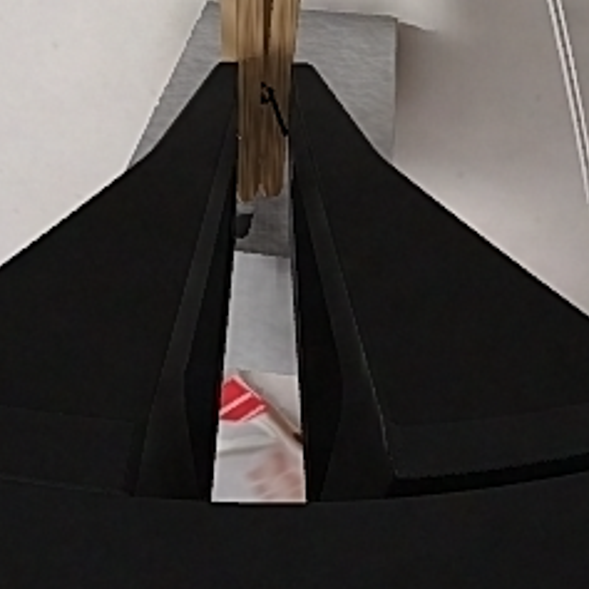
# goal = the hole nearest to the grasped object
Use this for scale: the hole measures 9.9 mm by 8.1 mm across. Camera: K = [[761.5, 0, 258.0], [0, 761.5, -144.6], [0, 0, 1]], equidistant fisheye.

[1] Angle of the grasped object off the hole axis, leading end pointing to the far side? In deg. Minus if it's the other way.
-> -11
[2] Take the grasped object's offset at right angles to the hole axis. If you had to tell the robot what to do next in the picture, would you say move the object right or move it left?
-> I'd say move it left.
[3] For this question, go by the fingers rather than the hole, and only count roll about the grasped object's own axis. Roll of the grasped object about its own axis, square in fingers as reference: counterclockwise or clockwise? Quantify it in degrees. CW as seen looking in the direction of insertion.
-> 23 degrees counterclockwise
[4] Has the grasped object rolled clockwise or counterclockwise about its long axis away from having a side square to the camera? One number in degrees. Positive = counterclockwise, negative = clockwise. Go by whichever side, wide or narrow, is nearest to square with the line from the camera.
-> 24
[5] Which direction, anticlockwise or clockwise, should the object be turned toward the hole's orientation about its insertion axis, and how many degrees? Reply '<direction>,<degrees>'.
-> clockwise,32
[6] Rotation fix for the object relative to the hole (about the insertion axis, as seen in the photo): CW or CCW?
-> CW
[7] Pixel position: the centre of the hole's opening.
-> (222, 218)
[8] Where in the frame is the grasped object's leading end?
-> (252, 190)
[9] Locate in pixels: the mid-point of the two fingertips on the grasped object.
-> (264, 93)
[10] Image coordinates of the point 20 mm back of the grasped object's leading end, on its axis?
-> (257, 81)
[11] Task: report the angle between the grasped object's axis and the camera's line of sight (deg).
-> 59
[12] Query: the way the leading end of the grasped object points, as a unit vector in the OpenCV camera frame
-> [-0.04, 0.99, 0.11]
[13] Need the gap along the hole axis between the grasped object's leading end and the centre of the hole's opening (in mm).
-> 7
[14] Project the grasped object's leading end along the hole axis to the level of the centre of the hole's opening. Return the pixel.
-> (252, 218)
